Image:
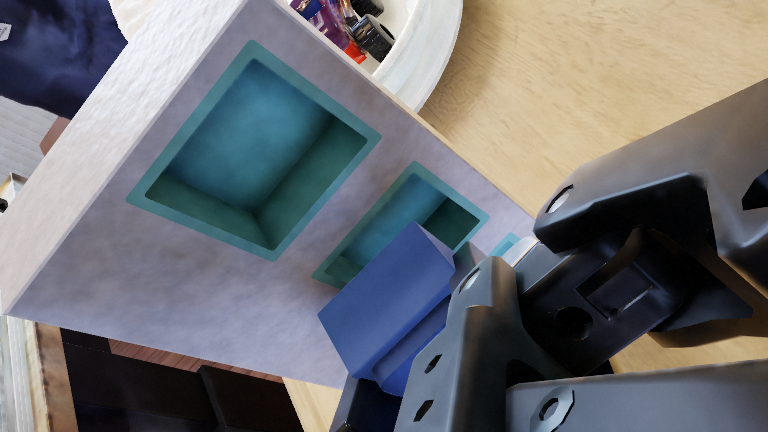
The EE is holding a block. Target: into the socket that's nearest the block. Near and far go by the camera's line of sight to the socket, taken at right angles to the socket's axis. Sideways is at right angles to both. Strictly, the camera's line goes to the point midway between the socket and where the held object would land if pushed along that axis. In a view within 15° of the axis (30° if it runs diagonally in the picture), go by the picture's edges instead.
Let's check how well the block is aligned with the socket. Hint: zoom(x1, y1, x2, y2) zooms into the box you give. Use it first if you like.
zoom(140, 12, 560, 432)
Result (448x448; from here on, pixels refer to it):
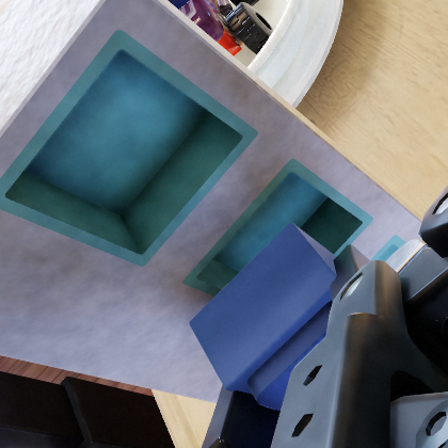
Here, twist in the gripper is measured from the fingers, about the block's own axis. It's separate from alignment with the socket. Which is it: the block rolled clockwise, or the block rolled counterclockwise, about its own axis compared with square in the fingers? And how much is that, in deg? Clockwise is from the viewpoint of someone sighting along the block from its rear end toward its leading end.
clockwise, 4°
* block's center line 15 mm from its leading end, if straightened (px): (310, 341)
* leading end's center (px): (276, 295)
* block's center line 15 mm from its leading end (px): (310, 342)
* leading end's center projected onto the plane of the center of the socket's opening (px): (256, 267)
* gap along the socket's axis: 10 mm
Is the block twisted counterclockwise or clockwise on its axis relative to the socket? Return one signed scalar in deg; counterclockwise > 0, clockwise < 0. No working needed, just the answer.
-4
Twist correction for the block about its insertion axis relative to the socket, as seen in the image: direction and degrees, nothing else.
counterclockwise 4°
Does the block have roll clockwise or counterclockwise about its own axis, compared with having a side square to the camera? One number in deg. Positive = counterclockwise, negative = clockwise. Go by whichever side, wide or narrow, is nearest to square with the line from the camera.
14
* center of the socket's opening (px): (284, 248)
